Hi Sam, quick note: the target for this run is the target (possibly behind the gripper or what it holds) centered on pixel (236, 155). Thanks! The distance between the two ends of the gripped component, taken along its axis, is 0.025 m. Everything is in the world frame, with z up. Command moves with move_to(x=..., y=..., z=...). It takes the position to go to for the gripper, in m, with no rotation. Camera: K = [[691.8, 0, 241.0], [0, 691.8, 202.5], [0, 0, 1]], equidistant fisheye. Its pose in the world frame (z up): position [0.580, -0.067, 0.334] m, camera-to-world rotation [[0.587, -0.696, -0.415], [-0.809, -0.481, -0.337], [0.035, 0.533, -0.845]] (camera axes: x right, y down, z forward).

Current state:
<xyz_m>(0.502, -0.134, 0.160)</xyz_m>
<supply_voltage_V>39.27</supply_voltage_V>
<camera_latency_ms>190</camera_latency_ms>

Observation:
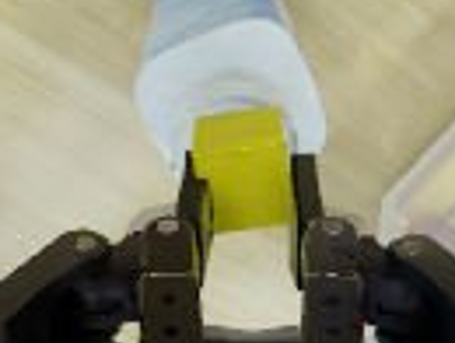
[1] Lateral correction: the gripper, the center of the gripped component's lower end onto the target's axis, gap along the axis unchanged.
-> move_to(x=0.498, y=-0.135, z=0.160)
